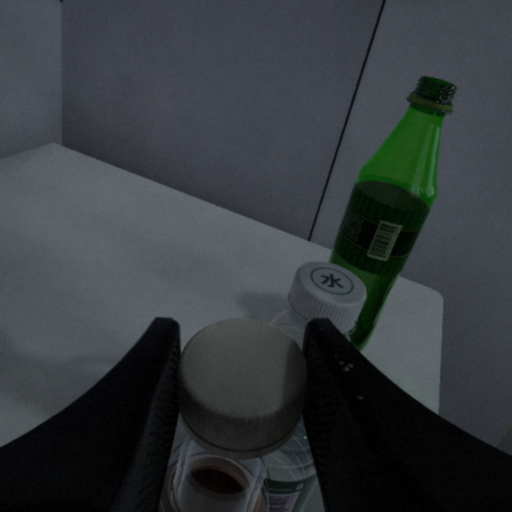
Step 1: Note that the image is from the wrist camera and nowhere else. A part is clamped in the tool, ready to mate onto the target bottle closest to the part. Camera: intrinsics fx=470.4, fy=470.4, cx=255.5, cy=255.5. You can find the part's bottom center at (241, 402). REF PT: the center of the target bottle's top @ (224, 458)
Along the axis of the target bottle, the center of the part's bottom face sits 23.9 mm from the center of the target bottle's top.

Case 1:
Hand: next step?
Swing the part's rear end 8° right and 6° away from the camera, pivoting on its bottom. Then guide it straight on.
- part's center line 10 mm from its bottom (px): (242, 377)
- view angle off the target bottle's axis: 35°
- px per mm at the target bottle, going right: 3.5
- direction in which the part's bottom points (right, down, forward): [-0.05, 0.80, 0.60]
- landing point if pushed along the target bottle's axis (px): (224, 457)
